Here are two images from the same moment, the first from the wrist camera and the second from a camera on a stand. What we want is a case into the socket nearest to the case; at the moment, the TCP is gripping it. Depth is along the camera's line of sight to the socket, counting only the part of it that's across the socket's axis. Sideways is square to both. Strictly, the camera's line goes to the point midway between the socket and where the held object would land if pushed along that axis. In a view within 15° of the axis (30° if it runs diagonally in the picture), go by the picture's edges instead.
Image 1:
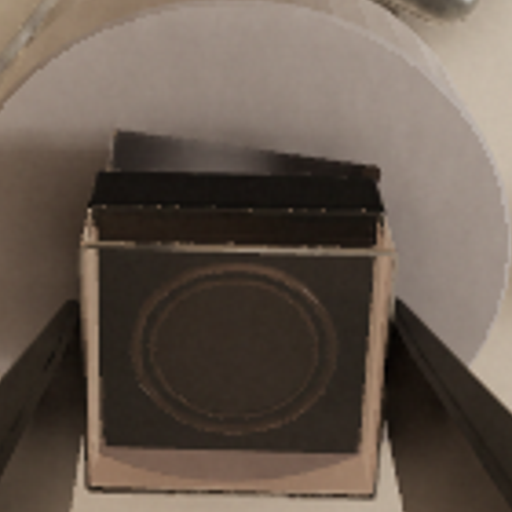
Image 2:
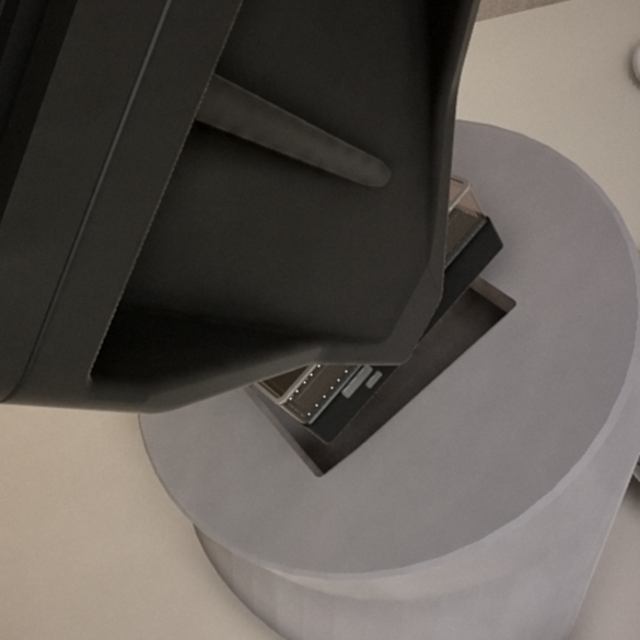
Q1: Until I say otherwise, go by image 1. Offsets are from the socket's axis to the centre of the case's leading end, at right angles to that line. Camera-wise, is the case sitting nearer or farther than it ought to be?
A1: nearer
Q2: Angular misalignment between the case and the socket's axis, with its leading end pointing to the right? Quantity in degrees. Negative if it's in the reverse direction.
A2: 0
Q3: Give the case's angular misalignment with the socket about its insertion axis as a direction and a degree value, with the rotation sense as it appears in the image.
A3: anticlockwise 8 deg
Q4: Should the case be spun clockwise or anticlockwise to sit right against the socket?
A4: clockwise
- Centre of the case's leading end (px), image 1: (232, 288)
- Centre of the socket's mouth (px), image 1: (228, 262)
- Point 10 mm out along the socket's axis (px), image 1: (229, 304)
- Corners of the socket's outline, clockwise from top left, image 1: (113, 128), (384, 167), (334, 385), (82, 351)
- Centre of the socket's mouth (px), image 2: (335, 321)
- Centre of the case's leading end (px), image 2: (325, 291)
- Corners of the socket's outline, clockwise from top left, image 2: (197, 334), (348, 188), (521, 304), (319, 481)
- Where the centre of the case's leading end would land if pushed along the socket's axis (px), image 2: (345, 313)
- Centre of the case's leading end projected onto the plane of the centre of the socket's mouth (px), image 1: (231, 251)
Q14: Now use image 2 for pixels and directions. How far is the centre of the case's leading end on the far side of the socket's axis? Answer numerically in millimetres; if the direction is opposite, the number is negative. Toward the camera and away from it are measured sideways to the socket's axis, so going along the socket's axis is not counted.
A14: 0.0
